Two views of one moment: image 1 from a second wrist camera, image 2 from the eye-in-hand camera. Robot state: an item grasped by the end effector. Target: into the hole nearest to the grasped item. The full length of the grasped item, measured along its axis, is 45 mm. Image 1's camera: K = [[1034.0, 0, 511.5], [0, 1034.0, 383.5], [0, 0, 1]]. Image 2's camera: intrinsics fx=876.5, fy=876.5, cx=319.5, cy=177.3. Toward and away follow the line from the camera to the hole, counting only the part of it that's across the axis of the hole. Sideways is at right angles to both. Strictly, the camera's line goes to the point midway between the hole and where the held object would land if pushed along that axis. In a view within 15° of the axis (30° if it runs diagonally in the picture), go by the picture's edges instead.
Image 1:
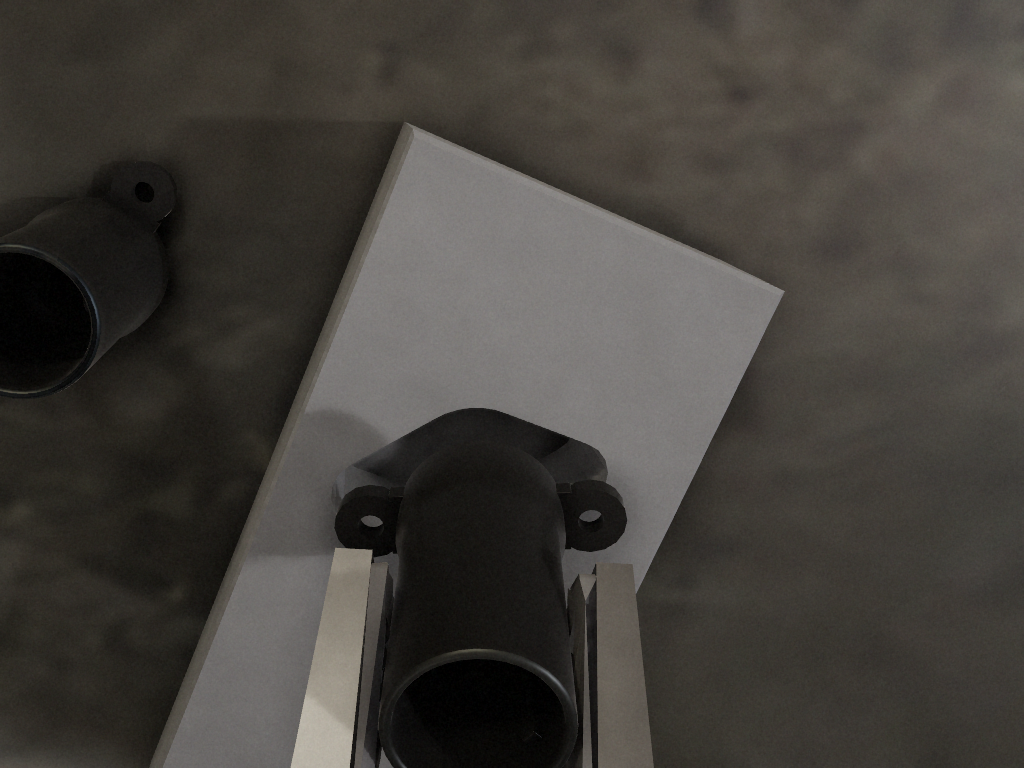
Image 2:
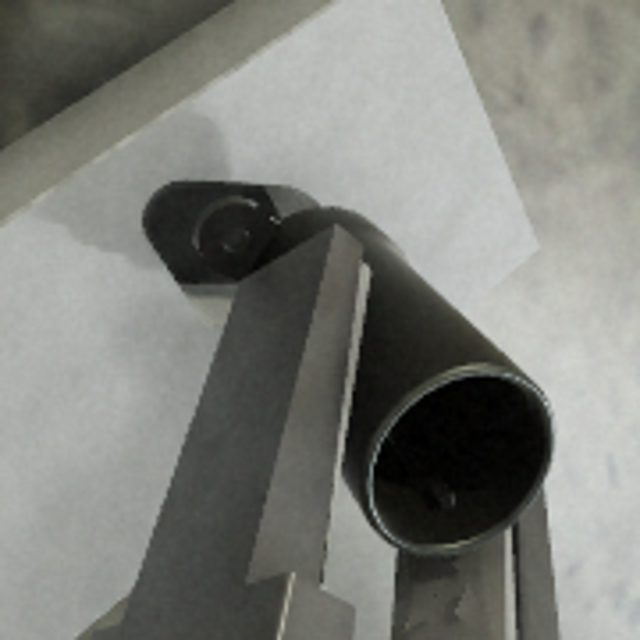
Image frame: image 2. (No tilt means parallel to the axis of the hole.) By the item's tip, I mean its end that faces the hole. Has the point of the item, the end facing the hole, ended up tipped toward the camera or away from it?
Away from it
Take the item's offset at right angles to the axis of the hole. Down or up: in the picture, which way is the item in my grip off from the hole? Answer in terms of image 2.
up
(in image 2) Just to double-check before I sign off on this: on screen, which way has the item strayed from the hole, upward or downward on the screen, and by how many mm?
Upward, 2.1 mm
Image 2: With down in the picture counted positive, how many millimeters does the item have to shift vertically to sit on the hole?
2.1 mm
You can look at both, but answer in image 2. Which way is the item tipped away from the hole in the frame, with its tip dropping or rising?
rising
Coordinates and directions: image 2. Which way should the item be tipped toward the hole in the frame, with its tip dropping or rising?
dropping
